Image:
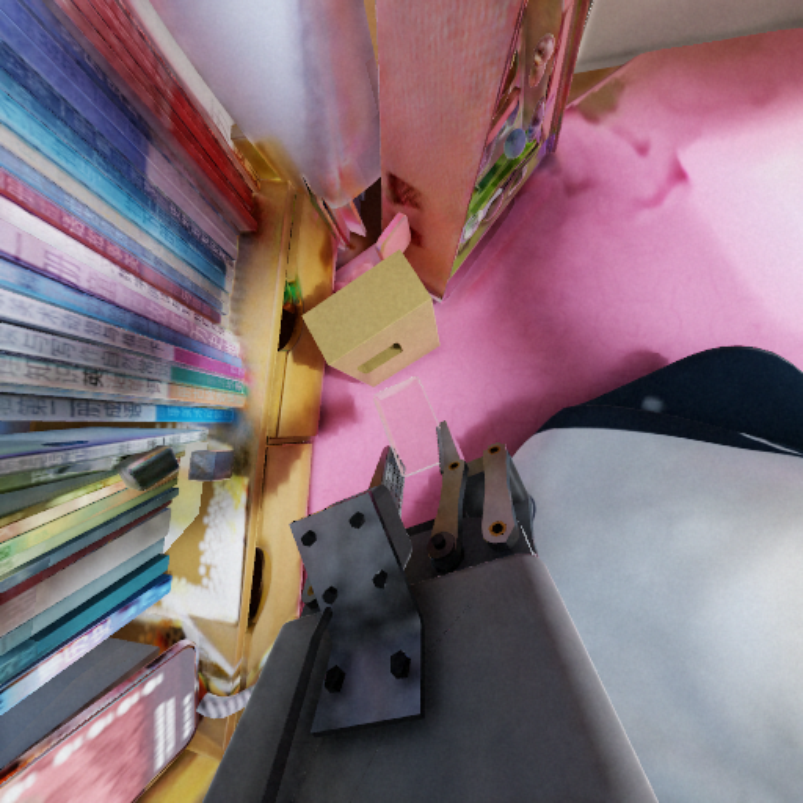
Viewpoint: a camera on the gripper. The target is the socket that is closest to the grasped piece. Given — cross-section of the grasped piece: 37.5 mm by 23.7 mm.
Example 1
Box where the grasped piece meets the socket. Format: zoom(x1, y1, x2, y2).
zoom(270, 250, 530, 510)
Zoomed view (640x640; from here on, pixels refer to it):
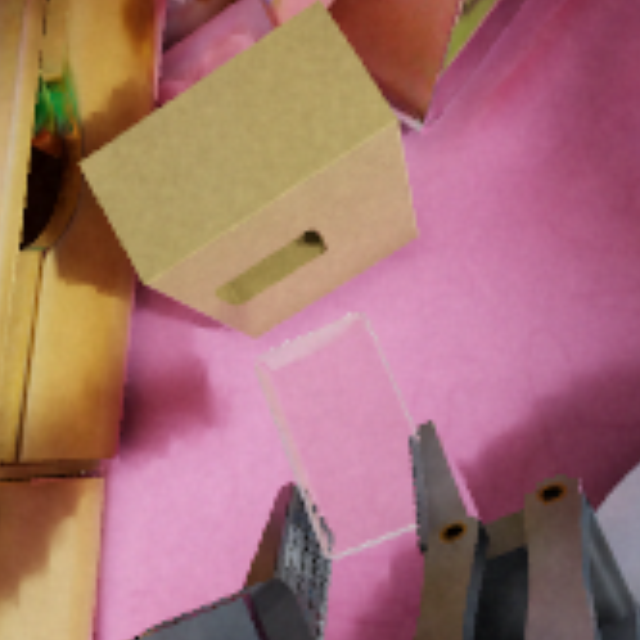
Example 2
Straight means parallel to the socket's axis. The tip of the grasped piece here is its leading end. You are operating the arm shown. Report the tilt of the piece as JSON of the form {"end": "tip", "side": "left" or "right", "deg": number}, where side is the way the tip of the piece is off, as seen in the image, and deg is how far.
{"end": "tip", "side": "right", "deg": 8}
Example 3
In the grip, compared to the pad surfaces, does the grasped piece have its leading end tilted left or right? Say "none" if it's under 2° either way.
none
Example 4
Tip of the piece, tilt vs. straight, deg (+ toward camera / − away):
-6°
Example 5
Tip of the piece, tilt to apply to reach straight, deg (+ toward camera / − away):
6°
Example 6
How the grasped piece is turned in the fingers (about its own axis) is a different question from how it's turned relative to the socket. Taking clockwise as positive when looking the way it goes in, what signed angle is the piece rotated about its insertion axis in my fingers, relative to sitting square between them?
8°
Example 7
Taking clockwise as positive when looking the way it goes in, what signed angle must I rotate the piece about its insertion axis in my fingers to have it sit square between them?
-8°
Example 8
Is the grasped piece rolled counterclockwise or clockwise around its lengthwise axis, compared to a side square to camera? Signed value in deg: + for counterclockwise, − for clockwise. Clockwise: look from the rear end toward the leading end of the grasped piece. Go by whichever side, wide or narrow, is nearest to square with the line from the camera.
+5
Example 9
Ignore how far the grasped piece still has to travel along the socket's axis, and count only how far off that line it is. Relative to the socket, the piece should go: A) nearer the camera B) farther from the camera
B
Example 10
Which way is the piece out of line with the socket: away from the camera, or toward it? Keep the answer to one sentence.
It is out of line toward the camera.
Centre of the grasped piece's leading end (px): (312, 340)
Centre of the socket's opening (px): (272, 270)
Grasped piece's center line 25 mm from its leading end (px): (341, 414)
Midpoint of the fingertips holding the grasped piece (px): (371, 490)
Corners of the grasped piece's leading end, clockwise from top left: (247, 354), (362, 304), (371, 326), (267, 371)
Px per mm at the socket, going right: 2.9
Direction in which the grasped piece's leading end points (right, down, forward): [-0.36, -0.89, 0.27]
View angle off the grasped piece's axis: 71°
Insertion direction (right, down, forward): [-0.50, -0.85, 0.17]
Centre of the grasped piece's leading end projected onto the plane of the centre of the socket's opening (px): (259, 249)
